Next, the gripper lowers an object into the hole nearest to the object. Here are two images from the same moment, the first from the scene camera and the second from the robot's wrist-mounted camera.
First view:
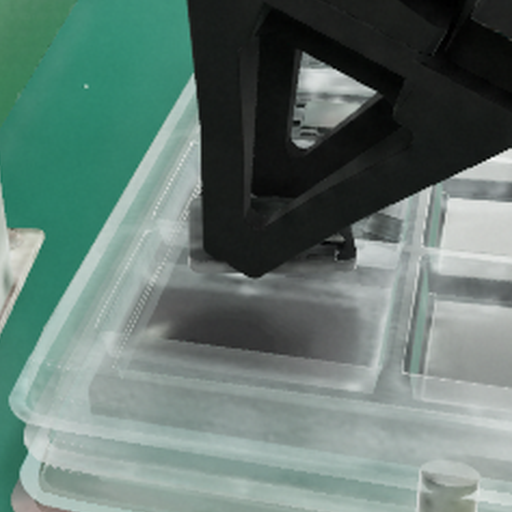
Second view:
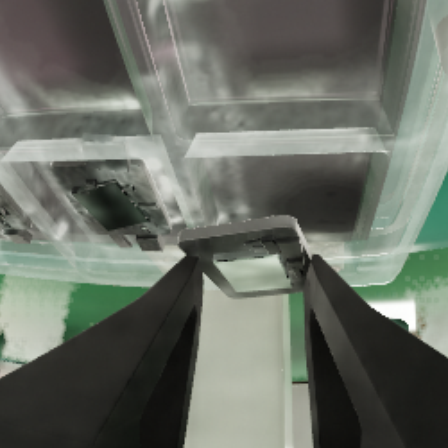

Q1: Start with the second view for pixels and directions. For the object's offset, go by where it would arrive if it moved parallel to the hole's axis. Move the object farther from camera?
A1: Yes
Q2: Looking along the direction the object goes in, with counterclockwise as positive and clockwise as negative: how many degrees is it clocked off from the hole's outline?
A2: 14°
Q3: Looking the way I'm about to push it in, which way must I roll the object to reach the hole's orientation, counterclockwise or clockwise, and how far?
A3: Clockwise, 14°.
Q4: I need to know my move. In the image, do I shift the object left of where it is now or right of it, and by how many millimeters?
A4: Right of it, 8.8 mm
